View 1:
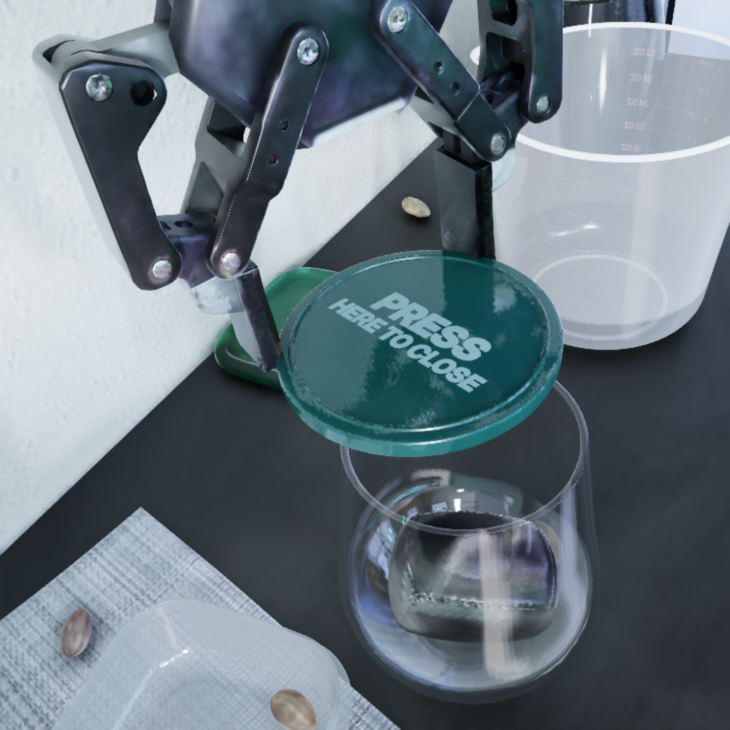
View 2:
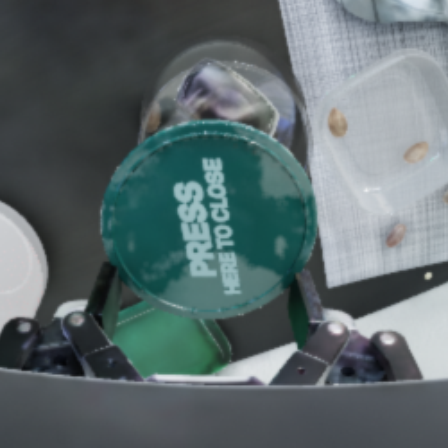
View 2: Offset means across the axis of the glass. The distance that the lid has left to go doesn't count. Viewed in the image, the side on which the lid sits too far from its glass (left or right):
Left
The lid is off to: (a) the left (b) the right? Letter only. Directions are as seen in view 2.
a
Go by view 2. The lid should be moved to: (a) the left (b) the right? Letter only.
b
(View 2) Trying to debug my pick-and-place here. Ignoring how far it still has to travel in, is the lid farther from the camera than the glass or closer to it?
Farther
